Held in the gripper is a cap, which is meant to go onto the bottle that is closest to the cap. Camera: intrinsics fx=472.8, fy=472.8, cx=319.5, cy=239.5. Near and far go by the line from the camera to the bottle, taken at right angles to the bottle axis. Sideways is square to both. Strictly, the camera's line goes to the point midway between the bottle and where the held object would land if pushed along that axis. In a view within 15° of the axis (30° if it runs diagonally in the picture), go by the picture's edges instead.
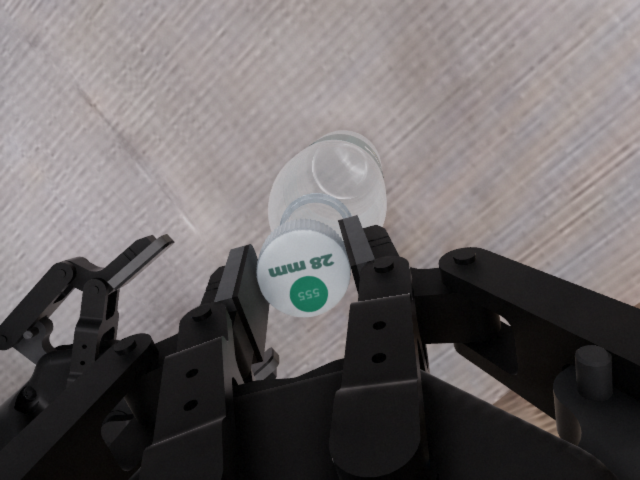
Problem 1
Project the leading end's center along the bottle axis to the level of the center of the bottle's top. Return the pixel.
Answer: [311, 246]
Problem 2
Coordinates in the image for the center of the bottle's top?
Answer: [312, 242]
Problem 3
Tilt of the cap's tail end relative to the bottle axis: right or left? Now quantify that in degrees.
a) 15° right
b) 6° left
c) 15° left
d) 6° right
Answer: d
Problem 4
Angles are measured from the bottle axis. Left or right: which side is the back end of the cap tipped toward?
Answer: Right
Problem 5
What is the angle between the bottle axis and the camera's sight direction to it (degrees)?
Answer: 16
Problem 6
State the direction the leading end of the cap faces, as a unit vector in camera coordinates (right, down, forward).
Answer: [-0.01, -0.24, 0.97]
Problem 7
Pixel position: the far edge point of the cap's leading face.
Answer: [286, 300]
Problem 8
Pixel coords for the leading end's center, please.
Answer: [304, 262]
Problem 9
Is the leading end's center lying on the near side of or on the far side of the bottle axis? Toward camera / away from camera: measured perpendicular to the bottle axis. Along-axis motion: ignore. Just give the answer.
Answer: far side
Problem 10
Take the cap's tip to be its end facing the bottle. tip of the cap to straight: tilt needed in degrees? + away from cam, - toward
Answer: -3°
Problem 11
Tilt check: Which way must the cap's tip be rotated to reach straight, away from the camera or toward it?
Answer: The tip must be rotated 3° toward the camera.
